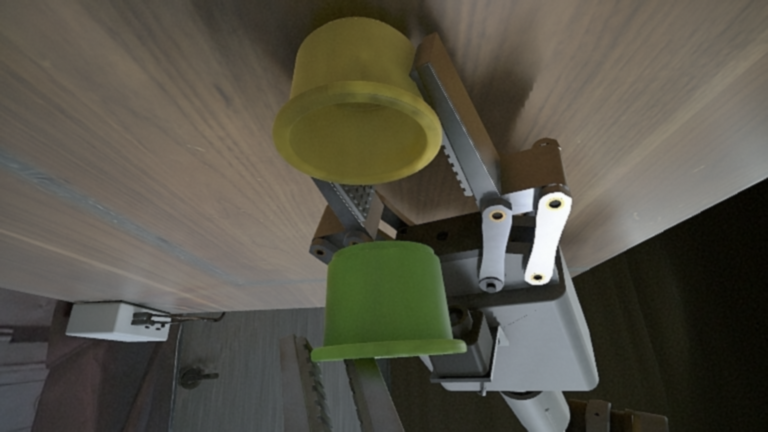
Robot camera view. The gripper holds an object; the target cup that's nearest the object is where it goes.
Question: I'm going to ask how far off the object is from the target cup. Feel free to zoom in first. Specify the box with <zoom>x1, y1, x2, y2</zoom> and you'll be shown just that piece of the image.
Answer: <zoom>170, 22, 580, 432</zoom>
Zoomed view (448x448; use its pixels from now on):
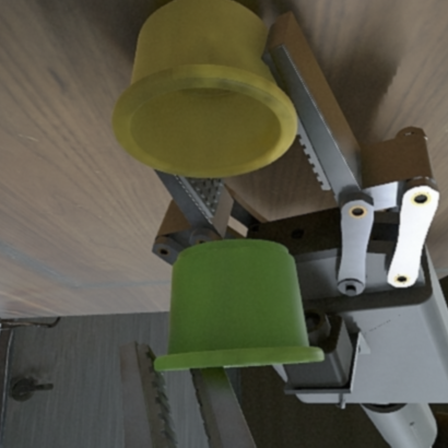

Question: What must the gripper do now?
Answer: Shift the object 7.4 mm to the left and 24.5 mm toward the viewer. Then slide it straight in.

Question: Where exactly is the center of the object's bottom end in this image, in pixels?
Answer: (233, 255)

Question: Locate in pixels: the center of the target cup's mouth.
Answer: (205, 137)

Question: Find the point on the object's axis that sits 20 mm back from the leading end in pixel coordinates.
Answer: (236, 317)

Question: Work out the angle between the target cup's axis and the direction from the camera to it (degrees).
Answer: 58

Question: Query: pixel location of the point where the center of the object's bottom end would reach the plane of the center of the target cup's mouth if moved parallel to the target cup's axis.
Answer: (229, 174)

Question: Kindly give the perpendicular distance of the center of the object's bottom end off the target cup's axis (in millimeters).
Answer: 25.6
